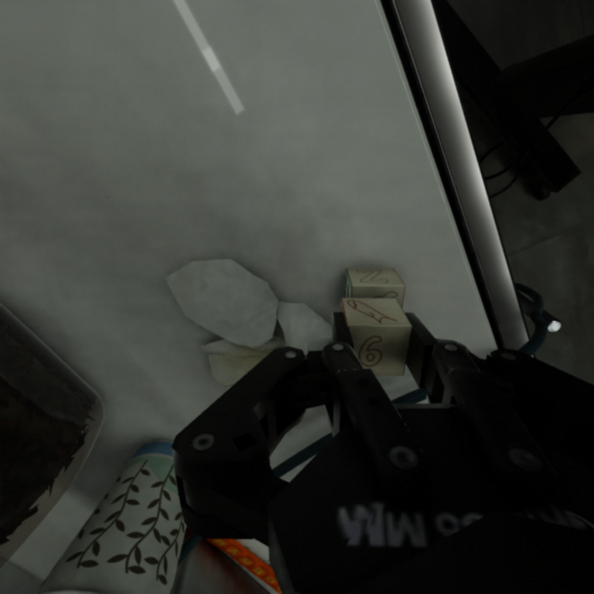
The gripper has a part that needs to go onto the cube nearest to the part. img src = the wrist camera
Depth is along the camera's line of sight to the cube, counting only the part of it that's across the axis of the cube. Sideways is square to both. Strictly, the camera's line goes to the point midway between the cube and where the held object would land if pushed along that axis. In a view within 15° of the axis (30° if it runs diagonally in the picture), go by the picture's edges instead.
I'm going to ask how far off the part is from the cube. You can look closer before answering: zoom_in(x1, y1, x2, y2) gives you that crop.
zoom_in(300, 250, 460, 410)
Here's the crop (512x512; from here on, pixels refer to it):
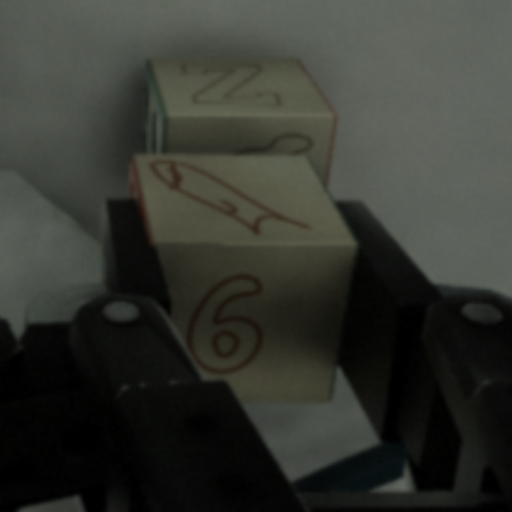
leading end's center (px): (211, 228)
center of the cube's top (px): (243, 189)
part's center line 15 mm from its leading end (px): (226, 274)
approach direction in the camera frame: [0.03, -0.43, 0.90]
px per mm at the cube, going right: 5.6
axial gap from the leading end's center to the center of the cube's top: 7.0 mm
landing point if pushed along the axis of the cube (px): (205, 208)
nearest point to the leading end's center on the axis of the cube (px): (251, 208)
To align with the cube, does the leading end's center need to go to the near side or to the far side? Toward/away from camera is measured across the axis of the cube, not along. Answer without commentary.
near side
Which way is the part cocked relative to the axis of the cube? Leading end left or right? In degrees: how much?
0 degrees
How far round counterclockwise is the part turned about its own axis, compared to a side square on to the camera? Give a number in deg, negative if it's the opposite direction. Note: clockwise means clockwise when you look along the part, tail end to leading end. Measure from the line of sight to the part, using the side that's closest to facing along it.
-20
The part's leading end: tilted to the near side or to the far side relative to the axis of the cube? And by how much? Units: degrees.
0 degrees
